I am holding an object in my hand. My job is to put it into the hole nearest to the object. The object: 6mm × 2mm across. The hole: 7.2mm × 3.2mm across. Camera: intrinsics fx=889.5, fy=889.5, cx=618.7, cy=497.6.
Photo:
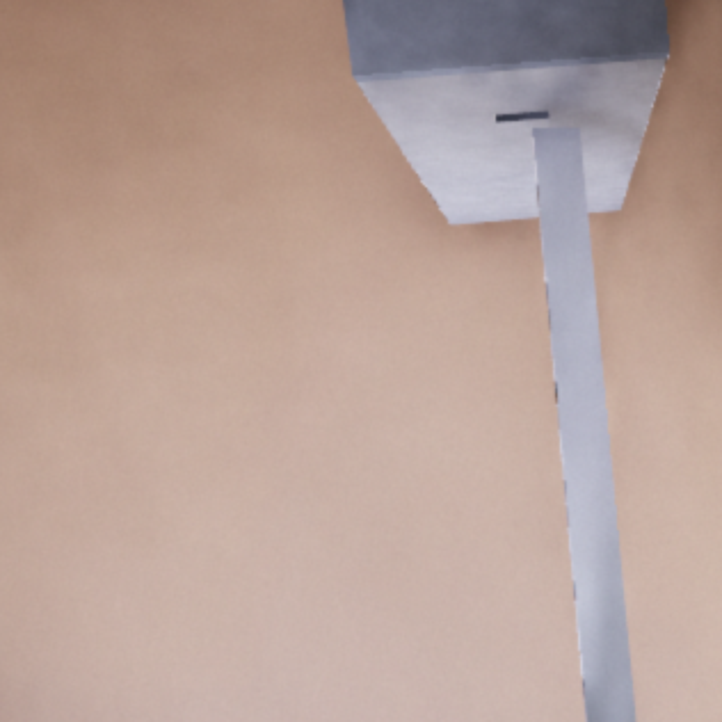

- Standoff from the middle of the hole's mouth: 3.4 mm
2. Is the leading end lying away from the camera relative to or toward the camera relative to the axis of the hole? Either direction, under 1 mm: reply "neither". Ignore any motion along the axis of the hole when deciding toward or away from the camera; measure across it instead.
Toward
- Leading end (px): (555, 131)
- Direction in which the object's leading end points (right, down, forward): [-0.10, -0.99, 0.05]
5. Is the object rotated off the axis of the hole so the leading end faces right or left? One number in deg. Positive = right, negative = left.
1
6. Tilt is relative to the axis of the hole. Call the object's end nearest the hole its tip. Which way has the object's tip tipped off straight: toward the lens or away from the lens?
Away from the lens, by 10°.
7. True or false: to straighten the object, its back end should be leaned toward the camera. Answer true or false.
false
